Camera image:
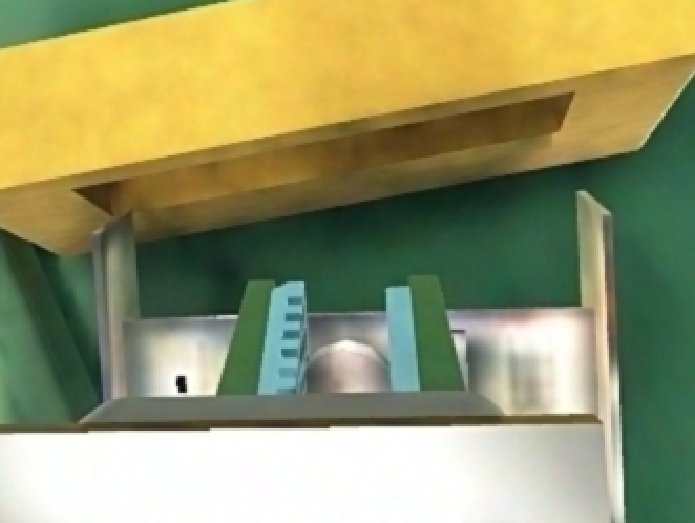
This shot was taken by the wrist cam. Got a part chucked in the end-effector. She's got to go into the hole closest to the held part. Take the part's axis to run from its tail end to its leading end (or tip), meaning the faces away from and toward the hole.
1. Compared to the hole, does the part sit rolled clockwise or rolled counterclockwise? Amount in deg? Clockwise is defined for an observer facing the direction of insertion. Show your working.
Across its leading end, its midline runs from (109, 220) to (597, 201)
Matched to the hole, that would run from (109, 220) to (597, 201)
So it's rolled about 0°
=> 0 degrees

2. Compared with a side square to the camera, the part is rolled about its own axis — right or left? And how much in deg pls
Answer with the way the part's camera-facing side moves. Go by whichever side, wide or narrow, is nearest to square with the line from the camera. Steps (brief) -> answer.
Across its leading end, its midline runs from (109, 220) to (597, 201)
Square to the camera, that would run from (106, 222) to (595, 199)
So it's rolled about 3° left
=> 3 degrees left

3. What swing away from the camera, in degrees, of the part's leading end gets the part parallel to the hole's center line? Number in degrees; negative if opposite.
21

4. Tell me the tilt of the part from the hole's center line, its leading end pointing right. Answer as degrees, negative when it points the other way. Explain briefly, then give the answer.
Leading end at (346, 211)
20 mm back along its center line: (353, 349)
If it were straight, that would be at (372, 353)
The difference has a component of 18.0 px left
At about 7.15 px/mm, that's 18.0 / 7.15 = 2.5 mm
Its tail end leans asin(2.5 / 20) = 7° that way, so its leading end points right
=> 7

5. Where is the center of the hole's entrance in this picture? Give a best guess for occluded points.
(323, 159)

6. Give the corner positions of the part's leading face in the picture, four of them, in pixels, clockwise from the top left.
(91, 233), (125, 209), (584, 190), (611, 214)

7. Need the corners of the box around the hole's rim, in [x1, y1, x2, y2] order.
[70, 91, 575, 216]

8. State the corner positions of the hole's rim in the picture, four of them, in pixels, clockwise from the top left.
(70, 189), (575, 91), (559, 131), (112, 216)

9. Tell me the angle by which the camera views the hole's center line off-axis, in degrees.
76

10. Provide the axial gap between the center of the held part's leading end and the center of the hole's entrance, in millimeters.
8.8

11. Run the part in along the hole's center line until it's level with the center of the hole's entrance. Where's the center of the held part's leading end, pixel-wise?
(334, 152)
